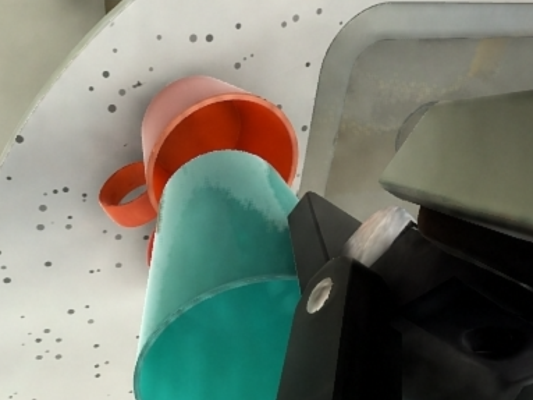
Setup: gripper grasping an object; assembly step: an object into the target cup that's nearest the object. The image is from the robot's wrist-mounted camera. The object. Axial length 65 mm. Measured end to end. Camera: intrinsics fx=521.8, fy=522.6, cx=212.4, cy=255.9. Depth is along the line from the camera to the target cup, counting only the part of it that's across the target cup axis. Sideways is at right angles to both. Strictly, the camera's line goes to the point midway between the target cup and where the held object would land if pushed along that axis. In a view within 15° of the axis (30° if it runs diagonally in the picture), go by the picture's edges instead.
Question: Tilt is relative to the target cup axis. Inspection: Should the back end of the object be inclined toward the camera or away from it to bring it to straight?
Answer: The back end should be inclined 9° away from the camera.
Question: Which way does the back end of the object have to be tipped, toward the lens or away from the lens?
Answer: Away from the lens
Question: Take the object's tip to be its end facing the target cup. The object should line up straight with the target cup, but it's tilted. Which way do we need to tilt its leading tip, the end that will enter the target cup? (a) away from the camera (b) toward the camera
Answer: b
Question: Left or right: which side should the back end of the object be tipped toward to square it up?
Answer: Right
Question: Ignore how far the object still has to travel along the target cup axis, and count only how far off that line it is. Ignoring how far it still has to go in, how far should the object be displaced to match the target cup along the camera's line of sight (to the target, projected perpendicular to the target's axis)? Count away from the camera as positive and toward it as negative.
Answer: +16.9 mm
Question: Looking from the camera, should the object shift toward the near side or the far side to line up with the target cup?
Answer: Far side
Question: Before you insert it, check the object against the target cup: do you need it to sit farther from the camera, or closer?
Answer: Farther
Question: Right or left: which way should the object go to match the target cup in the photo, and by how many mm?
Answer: Right, 7.0 mm
